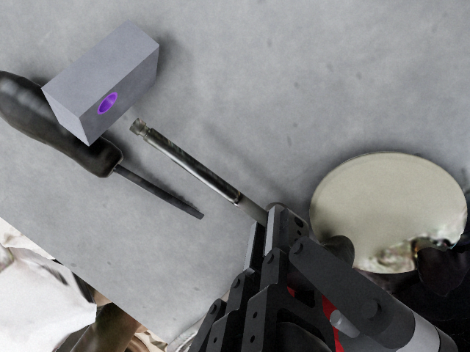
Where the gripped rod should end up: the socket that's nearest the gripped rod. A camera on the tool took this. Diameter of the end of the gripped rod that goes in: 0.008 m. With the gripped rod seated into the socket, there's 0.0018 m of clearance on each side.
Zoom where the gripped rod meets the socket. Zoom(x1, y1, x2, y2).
zoom(70, 50, 180, 160)
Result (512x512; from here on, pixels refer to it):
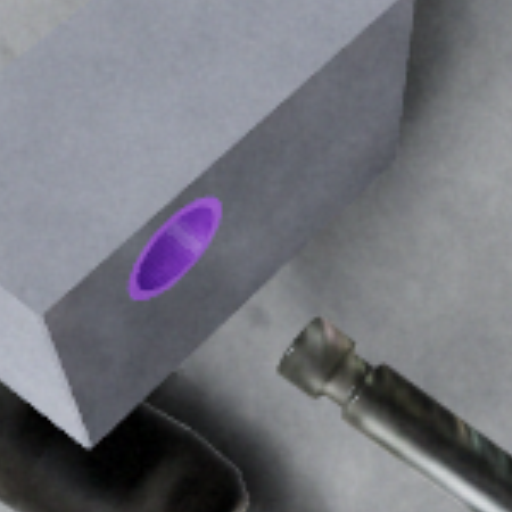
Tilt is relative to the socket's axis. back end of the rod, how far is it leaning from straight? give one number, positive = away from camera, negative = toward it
+7°
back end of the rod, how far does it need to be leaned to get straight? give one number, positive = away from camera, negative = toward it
-7°
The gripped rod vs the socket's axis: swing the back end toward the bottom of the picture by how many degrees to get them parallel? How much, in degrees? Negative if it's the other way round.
3
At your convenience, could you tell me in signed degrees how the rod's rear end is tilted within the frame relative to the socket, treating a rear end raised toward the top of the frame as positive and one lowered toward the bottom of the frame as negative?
+3°
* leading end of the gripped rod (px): (297, 343)
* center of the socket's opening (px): (175, 249)
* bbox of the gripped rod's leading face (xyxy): [275, 314, 319, 372]
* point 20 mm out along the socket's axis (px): (321, 366)
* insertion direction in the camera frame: [-0.77, -0.63, -0.07]
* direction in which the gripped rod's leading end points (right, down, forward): [-0.79, -0.58, -0.20]
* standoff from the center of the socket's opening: 16.5 mm
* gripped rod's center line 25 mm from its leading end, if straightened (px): (476, 488)
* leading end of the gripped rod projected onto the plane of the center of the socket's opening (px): (177, 246)
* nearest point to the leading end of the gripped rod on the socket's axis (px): (296, 346)
